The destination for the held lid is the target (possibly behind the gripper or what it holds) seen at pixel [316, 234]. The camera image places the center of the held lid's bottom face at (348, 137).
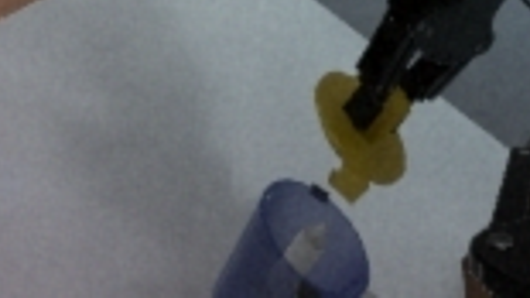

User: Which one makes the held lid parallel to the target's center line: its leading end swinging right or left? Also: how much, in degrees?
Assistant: right, 9°
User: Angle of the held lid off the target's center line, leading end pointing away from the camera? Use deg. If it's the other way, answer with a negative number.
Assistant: 5
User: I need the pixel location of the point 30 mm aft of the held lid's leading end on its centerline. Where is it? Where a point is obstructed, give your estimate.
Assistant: (386, 102)
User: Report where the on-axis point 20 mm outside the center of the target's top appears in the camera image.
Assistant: (342, 201)
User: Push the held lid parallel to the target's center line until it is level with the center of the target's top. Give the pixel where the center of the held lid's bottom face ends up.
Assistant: (315, 179)
